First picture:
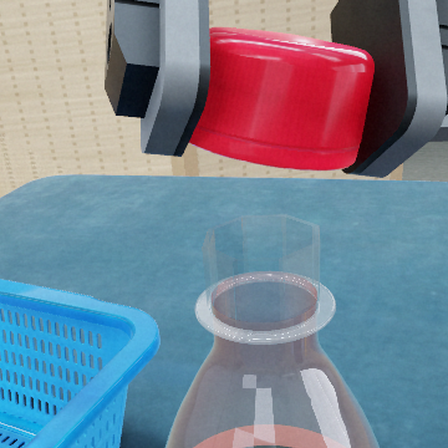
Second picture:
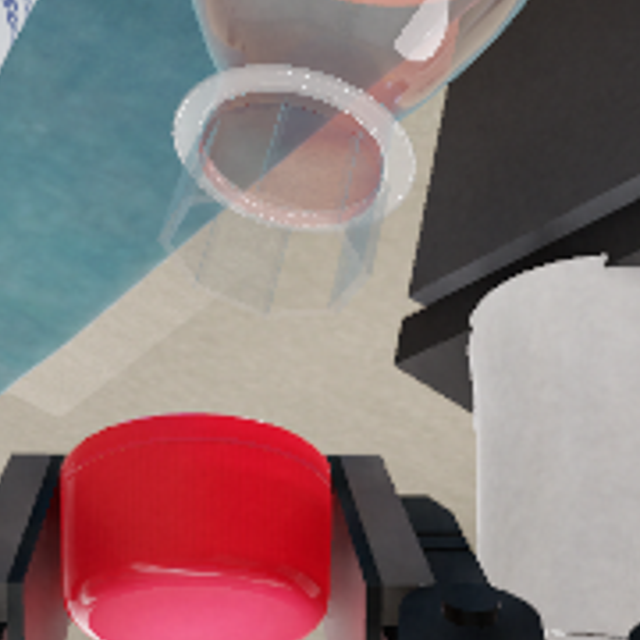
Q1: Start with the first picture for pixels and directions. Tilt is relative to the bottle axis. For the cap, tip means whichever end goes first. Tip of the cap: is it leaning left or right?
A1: Left.
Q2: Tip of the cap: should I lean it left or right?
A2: Right.
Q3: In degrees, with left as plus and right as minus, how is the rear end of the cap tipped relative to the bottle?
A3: -14.3°
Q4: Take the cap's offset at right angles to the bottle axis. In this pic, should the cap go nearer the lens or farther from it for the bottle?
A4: Farther
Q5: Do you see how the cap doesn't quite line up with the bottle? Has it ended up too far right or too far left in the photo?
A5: It's ended up too far right.
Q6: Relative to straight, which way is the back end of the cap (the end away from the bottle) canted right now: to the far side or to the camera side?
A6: Far side
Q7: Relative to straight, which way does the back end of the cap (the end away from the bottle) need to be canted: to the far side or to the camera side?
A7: Camera side
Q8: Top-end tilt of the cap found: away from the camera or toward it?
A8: The top end is tilted 3.5° away from the camera.
